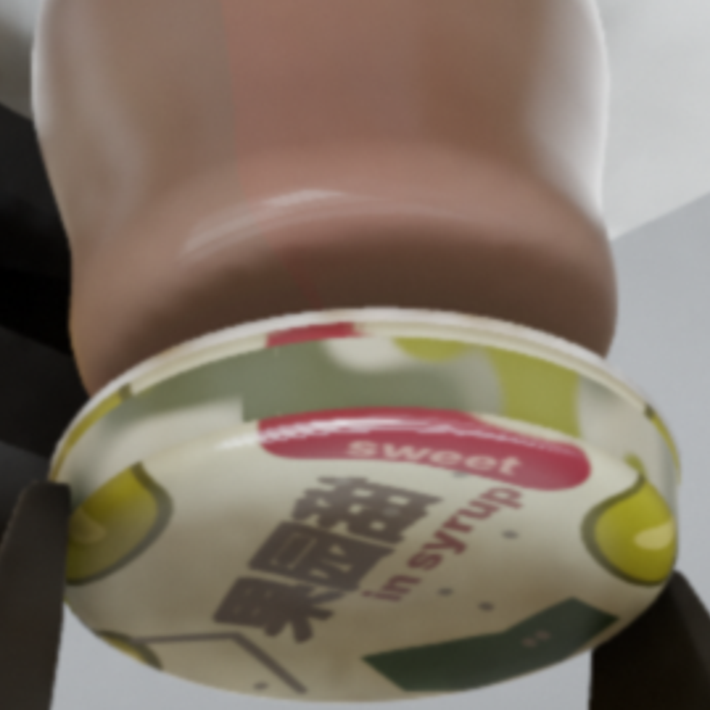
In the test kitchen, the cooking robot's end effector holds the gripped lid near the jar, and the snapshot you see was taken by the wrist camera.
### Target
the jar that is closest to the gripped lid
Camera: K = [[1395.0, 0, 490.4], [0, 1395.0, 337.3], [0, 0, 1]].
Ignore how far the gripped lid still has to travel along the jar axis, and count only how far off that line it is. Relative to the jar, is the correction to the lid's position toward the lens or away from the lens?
Toward the lens

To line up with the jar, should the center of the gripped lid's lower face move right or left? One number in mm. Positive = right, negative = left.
0

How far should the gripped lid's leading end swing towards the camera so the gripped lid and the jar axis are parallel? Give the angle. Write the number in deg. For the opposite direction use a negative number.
-1

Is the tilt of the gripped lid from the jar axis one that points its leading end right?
Yes

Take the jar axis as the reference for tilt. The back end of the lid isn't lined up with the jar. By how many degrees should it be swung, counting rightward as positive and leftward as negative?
+4°

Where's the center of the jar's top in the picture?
(356, 371)

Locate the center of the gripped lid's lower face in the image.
(371, 493)

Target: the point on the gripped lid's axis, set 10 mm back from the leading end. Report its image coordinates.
(373, 588)

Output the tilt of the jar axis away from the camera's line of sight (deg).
54

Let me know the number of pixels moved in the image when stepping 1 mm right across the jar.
10.4

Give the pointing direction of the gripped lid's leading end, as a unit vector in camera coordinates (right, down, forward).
[-0.07, -0.80, 0.60]

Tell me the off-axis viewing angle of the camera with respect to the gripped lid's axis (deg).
59

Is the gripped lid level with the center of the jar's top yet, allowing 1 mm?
No

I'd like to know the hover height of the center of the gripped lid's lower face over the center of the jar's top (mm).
10

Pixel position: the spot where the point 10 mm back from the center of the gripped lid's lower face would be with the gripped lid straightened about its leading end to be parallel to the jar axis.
(381, 587)

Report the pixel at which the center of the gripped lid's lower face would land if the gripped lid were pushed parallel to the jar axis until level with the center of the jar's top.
(362, 405)

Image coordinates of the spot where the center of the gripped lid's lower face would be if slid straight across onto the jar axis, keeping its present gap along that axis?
(365, 461)

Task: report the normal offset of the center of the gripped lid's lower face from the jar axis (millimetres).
6
